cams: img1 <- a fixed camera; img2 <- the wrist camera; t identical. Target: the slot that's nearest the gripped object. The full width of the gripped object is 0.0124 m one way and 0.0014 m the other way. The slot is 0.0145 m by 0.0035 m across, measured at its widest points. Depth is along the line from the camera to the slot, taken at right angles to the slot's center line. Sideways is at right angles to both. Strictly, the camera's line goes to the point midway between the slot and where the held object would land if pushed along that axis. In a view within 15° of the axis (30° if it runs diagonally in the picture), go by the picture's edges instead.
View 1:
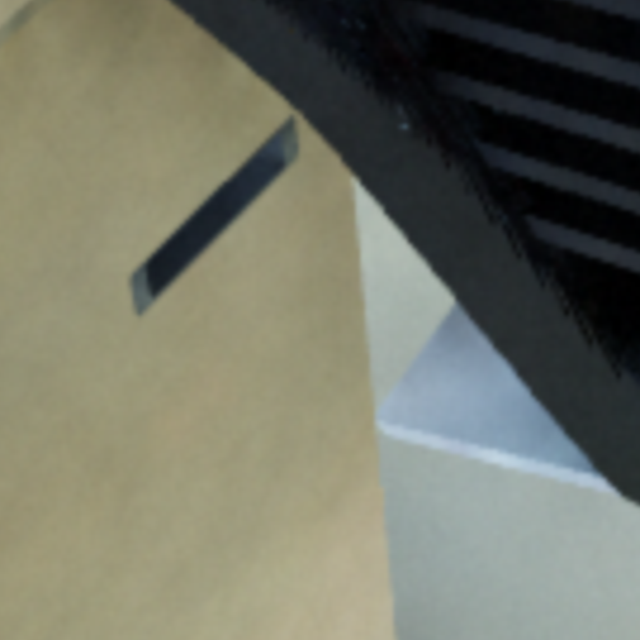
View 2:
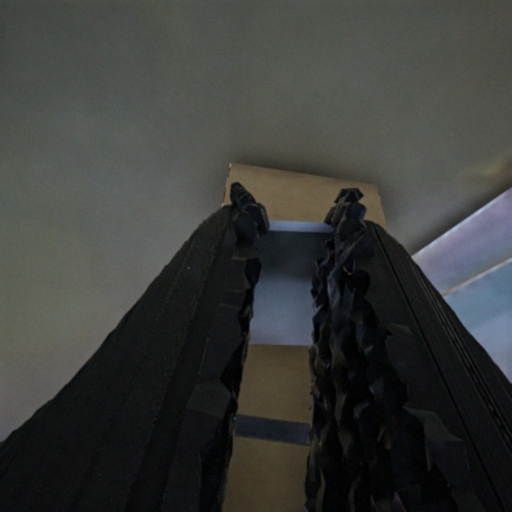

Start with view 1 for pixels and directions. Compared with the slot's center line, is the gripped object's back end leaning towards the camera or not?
yes
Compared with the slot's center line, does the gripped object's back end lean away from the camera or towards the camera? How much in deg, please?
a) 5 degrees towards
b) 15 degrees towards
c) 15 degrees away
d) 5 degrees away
b
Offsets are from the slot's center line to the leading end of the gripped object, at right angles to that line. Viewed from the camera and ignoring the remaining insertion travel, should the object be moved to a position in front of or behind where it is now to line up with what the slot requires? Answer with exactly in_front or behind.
in_front
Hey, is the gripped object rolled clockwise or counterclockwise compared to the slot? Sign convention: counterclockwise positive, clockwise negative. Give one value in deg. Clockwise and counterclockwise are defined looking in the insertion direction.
5
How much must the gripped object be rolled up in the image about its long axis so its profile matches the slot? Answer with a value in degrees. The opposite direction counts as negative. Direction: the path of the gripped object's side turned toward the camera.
5
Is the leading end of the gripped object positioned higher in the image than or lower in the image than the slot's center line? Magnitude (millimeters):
2 mm lower
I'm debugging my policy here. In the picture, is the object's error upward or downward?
Downward
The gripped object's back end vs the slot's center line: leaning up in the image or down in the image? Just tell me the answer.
up
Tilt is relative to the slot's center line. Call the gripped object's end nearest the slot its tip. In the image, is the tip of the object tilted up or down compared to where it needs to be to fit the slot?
down
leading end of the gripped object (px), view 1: [423, 356]
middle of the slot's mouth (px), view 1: [216, 214]
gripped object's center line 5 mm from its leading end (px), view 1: [486, 371]
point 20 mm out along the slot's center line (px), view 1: [469, 354]
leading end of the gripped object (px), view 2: [272, 340]
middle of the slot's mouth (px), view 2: [267, 429]
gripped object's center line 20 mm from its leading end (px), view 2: [286, 277]
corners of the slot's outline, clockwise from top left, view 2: [225, 414], [310, 425], [311, 444], [223, 432]
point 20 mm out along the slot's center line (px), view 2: [289, 347]
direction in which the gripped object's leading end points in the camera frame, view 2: [-0.06, 0.53, 0.85]
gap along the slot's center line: 15 mm
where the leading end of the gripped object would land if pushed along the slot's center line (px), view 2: [258, 399]
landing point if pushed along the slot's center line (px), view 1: [240, 253]
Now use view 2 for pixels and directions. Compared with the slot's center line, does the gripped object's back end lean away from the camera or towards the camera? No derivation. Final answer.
towards
